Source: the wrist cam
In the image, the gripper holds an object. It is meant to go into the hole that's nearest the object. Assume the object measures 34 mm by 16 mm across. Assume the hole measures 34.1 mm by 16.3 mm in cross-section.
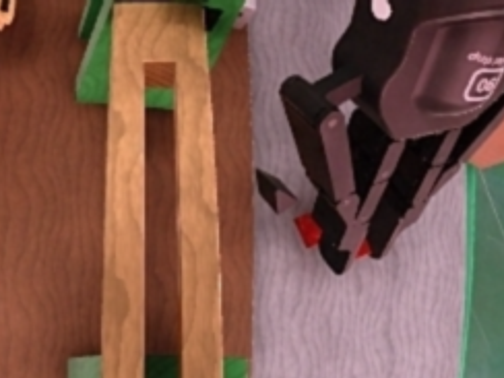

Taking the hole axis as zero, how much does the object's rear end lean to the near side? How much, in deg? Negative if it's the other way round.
13

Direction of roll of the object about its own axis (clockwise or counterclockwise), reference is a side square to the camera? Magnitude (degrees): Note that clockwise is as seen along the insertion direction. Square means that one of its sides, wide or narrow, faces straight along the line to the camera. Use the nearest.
1° clockwise

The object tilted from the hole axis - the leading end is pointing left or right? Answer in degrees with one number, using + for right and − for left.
-1

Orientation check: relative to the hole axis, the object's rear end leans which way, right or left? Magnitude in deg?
1° right

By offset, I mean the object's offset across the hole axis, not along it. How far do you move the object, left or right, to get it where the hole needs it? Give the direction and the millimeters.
6 mm right

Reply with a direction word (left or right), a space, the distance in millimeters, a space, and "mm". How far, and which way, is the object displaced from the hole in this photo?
left 6 mm

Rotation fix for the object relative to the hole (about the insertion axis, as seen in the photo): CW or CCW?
CW

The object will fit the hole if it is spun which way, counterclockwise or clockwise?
clockwise

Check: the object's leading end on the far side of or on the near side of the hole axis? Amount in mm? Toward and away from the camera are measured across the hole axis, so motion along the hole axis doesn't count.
2 mm to the near side

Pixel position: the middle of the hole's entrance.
(174, 14)

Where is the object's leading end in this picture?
(158, 15)

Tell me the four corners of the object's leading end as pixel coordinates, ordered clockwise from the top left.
(113, 2), (202, 2), (200, 29), (115, 29)

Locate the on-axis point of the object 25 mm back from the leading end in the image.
(158, 54)

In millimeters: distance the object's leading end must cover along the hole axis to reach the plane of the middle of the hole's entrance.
2 mm

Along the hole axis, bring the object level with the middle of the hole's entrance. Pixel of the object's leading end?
(158, 11)
